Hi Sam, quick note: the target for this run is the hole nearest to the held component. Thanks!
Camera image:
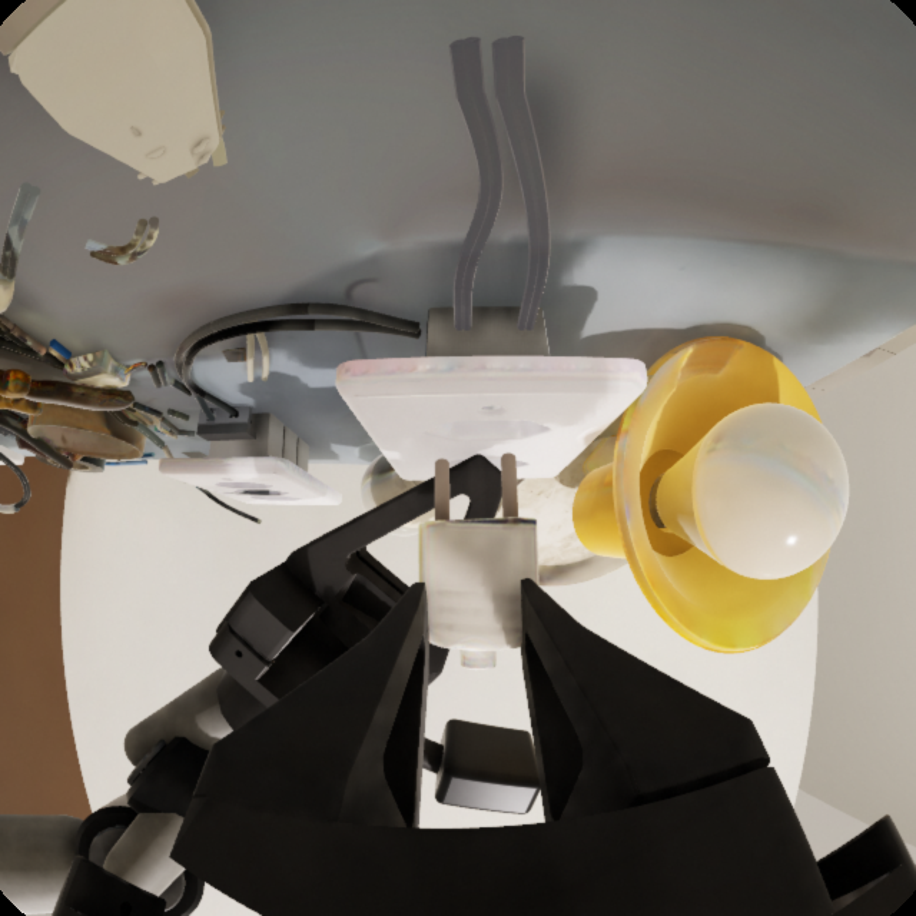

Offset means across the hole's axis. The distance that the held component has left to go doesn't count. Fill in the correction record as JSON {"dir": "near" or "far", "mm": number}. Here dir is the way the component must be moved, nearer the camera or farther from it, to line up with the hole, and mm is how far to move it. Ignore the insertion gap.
{"dir": "far", "mm": 3}
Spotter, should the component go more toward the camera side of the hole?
No
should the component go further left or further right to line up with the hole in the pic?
further right
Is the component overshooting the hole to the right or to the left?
left
